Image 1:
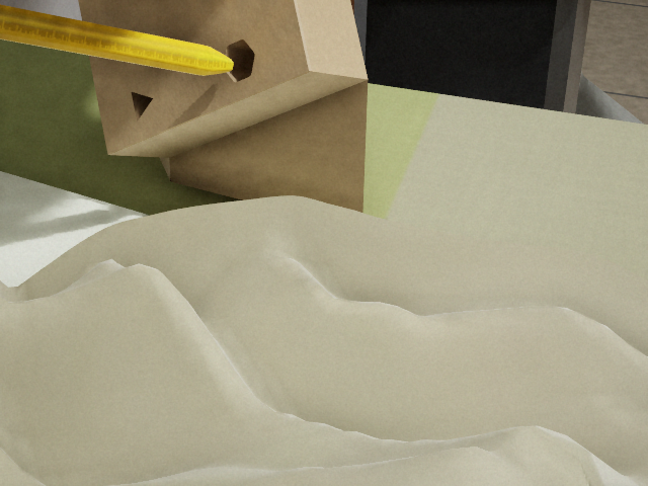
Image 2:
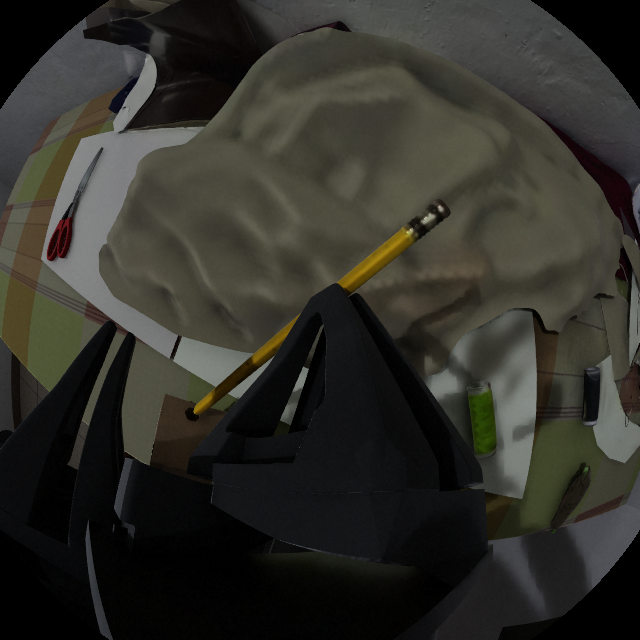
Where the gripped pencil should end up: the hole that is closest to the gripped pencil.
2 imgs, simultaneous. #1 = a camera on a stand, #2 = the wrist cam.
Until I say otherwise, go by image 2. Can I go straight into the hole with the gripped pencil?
Not yet. Tilt the gripped pencil's rear end 13 degrees left and 5 degrees to the far side, pivoting on its leading end. Move the gripped pencil 1.4 mm left and 1.3 mm to the near side. Then push it straight in.
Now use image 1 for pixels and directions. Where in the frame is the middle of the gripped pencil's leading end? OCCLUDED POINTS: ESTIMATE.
(231, 65)
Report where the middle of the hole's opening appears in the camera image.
(238, 60)
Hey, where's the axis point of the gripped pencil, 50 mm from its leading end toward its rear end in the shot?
(62, 33)
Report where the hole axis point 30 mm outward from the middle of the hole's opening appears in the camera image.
(160, 49)
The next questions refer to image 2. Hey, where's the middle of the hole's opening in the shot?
(192, 414)
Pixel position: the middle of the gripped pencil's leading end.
(195, 412)
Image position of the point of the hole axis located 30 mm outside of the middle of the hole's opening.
(203, 388)
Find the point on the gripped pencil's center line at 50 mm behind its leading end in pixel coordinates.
(232, 380)
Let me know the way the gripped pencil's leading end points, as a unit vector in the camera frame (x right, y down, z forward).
[-0.72, 0.58, 0.40]
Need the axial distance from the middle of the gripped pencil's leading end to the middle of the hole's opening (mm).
1.7 mm
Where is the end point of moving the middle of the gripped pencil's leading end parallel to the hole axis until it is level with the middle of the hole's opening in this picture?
(194, 413)
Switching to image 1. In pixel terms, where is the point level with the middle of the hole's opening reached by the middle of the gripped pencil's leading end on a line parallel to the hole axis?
(235, 66)
